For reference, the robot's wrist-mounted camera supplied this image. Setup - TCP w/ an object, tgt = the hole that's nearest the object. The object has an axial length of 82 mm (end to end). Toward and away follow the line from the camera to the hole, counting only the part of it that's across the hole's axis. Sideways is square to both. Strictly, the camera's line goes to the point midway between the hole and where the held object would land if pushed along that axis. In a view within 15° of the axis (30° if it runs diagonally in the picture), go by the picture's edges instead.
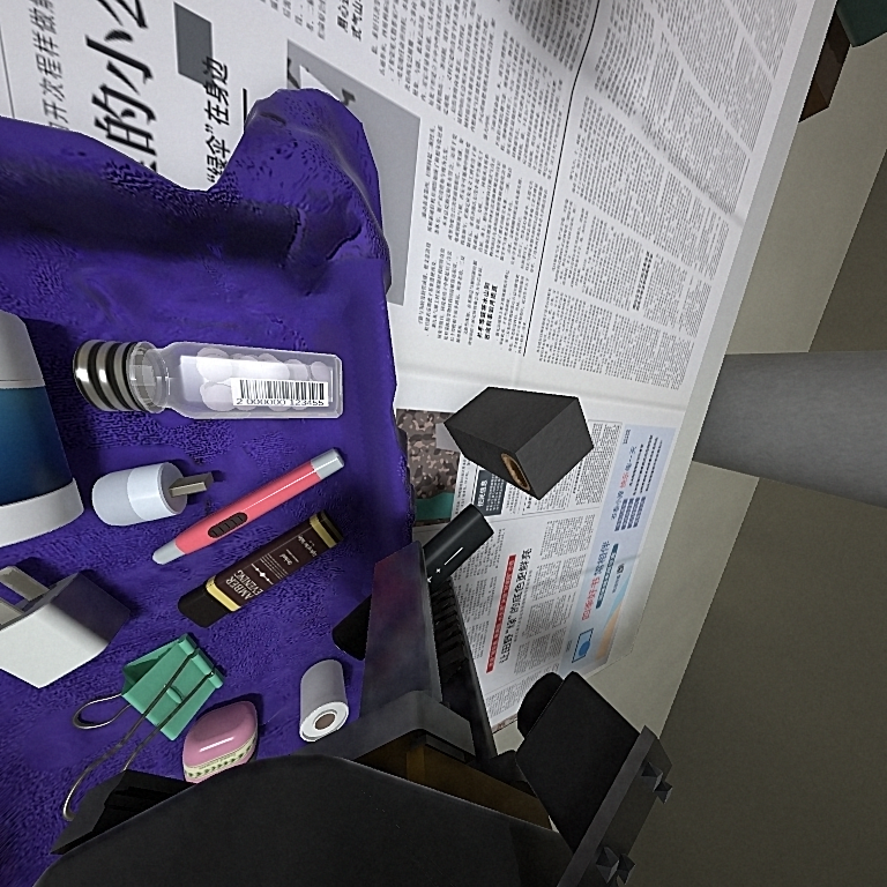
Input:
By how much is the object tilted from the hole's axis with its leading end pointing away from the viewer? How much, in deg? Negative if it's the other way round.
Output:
0
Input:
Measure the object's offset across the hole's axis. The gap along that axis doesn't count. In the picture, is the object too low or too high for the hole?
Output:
It's too low in the picture.
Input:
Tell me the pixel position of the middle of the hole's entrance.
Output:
(515, 472)
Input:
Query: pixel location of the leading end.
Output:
(482, 518)
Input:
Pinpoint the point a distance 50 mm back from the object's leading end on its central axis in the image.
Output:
(404, 591)
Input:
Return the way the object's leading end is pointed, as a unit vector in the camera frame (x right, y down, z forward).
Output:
[0.75, -0.62, 0.20]
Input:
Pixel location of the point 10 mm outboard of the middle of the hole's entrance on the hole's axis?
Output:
(502, 484)
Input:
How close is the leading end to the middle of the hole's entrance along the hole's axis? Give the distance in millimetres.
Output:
30.1 mm
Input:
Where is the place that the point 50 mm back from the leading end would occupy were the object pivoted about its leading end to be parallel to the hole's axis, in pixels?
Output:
(403, 591)
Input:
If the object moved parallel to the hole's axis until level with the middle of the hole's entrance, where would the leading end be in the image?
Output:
(524, 479)
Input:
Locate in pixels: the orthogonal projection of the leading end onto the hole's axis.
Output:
(474, 509)
